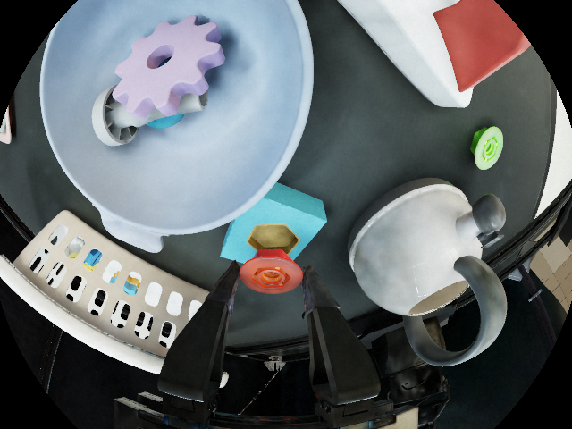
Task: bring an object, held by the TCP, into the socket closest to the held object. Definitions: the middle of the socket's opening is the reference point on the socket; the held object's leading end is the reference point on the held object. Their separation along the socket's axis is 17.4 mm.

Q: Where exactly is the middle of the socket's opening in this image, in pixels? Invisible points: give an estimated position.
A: (273, 241)
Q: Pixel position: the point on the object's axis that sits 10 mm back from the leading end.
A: (271, 275)
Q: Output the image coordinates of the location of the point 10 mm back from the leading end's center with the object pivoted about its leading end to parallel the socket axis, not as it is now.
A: (271, 276)
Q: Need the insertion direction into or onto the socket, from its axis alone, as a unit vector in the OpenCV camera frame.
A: [-0.01, -0.66, 0.75]
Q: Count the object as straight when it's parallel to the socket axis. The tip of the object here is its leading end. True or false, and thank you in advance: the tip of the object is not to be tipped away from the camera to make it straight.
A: True
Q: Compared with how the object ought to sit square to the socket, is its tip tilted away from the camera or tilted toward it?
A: Away from the camera
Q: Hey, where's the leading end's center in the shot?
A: (271, 262)
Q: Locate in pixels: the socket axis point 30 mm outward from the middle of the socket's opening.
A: (271, 279)
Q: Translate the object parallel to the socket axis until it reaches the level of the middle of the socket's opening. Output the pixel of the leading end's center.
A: (272, 241)
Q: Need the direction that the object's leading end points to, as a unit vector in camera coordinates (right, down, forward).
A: [-0.01, -0.60, 0.80]
